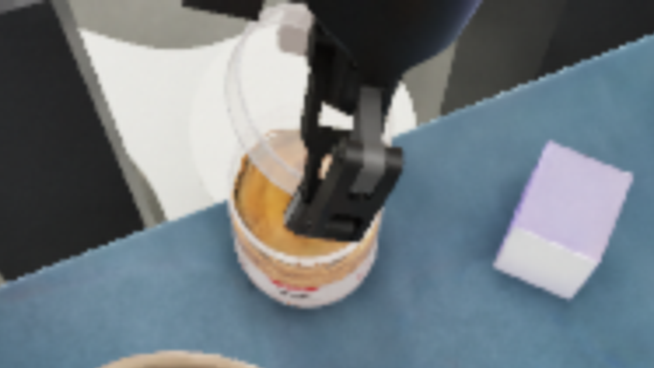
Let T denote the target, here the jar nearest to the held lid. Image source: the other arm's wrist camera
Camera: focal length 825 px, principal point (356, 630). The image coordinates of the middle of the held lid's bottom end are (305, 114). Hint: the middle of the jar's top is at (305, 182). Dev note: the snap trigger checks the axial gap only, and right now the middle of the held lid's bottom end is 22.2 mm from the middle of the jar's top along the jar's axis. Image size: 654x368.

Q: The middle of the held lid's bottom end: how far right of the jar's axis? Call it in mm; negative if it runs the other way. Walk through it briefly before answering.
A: Bottom at (305, 114), jar at (305, 182)
Gap along the axis ≈ 22.2 mm
Pushed straight on, it lands at (306, 141)
Its miss has a component of 1.2 px right
Scale that way ≈ 1.97 px/mm
Offset = 1.2 / 1.97 = 0.6 mm
So: 0.6

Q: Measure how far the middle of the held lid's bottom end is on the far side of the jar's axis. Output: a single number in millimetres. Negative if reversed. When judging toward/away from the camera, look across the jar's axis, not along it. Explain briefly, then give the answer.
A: Bottom at (305, 114), jar at (305, 182)
Gap along the axis ≈ 22.2 mm
Pushed straight on, it lands at (306, 141)
Its miss has a component of 40.6 px away from the camera
Scale that way ≈ 1.97 px/mm
Offset = 40.6 / 1.97 = 20.6 mm
So: 20.6

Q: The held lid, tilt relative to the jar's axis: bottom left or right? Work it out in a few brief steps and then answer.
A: Bottom at (305, 114)
10 mm back along its center line: (315, 103)
If it were straight, that would be at (305, 101)
The difference has a component of 9.5 px right
At about 2.12 px/mm, that's 9.5 / 2.12 = 4.5 mm
Its tail end leans asin(4.5 / 10) = 27° that way, so its bottom points left
So: Left

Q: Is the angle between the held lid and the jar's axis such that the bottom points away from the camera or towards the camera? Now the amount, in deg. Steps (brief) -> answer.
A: Bottom at (305, 114)
10 mm back along its center line: (315, 103)
If it were straight, that would be at (305, 101)
The difference has a component of 0.2 px towards the camera
At about 2.13 px/mm, that's 0.2 / 2.13 = 0.1 mm
Its tail end leans asin(0.1 / 10) = 1° that way, so its bottom points away from the camera
So: 1 degree away
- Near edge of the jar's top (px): (306, 261)
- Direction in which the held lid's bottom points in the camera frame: [-0.49, -0.01, 0.87]
